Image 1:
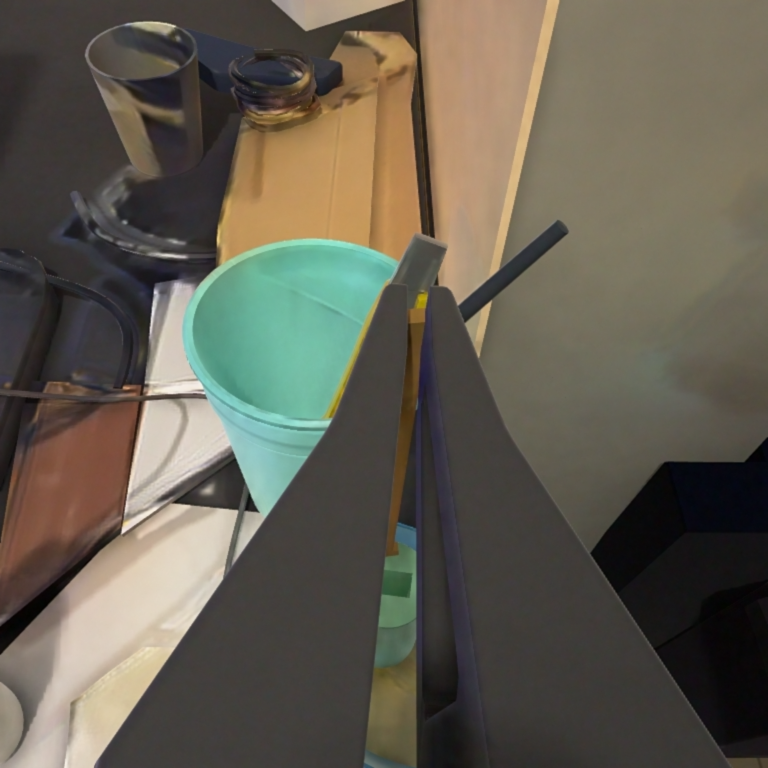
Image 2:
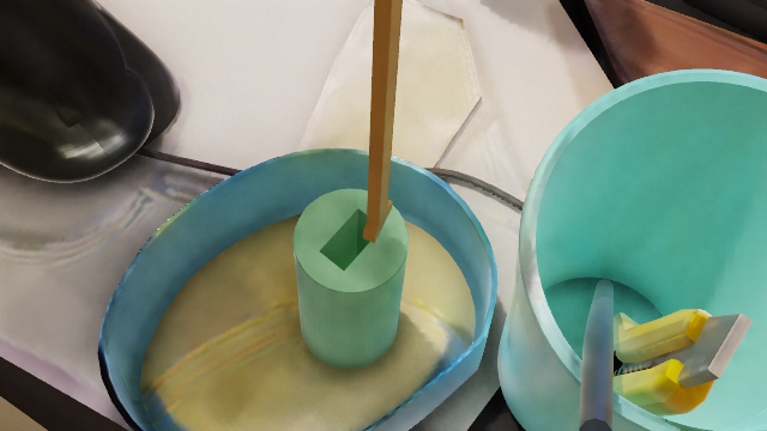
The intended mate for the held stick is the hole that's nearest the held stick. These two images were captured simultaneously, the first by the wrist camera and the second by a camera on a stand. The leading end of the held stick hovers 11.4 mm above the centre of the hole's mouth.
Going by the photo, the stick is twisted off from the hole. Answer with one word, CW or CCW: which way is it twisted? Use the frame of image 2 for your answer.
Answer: CCW
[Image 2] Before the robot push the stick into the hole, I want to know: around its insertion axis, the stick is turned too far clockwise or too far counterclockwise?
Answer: Too far counterclockwise
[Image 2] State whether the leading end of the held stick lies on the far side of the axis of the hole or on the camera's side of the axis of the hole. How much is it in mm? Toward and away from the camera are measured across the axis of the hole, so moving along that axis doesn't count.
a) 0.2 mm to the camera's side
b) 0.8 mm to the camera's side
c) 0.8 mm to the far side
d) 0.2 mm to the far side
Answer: b
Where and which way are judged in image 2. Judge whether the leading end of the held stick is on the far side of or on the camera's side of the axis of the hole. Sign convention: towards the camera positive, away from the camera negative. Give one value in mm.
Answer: +0.8
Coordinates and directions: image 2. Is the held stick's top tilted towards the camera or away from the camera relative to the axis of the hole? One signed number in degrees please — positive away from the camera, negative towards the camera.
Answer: 0
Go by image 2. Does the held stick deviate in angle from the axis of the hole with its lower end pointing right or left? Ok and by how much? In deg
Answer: 0°
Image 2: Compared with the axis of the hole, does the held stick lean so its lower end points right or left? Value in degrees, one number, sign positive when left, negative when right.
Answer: 0
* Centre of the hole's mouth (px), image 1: (387, 582)
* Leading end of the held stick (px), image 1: (381, 552)
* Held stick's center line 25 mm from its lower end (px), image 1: (385, 521)
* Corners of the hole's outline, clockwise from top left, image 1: (365, 567), (412, 573), (410, 598), (362, 591)
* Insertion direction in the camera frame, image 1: [-0.04, 0.56, 0.83]
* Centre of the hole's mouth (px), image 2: (351, 239)
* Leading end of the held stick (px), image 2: (377, 222)
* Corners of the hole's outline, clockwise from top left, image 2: (358, 208), (383, 226), (344, 271), (318, 251)
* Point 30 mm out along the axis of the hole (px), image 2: (352, 181)
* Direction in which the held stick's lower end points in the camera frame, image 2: [-0.03, 0.44, 0.90]
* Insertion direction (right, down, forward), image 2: [-0.04, 0.43, 0.90]
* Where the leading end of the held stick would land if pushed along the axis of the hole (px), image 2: (375, 243)
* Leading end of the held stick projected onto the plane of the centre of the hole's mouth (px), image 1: (380, 565)
